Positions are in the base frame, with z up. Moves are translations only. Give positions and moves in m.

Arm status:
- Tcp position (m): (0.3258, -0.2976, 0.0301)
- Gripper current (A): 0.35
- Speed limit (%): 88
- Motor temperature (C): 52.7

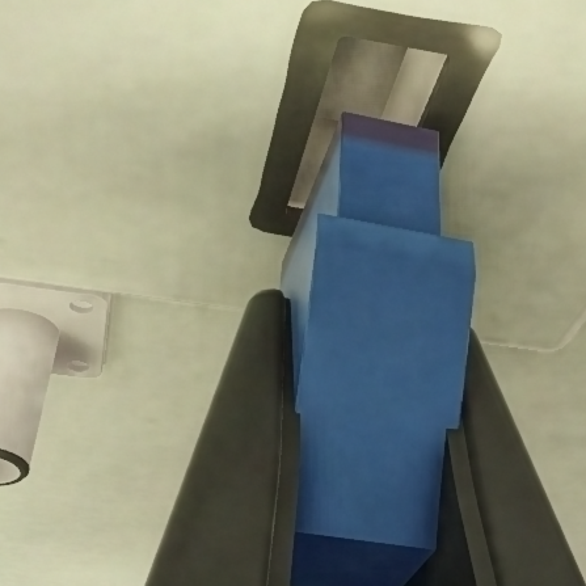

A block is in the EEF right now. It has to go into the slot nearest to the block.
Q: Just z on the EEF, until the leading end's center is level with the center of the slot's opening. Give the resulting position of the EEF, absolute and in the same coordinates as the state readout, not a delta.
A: (0.3258, -0.2976, 0.0280)
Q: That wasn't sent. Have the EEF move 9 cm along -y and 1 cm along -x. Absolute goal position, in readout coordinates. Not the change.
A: (0.3158, -0.3876, 0.0301)
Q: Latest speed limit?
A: 88%
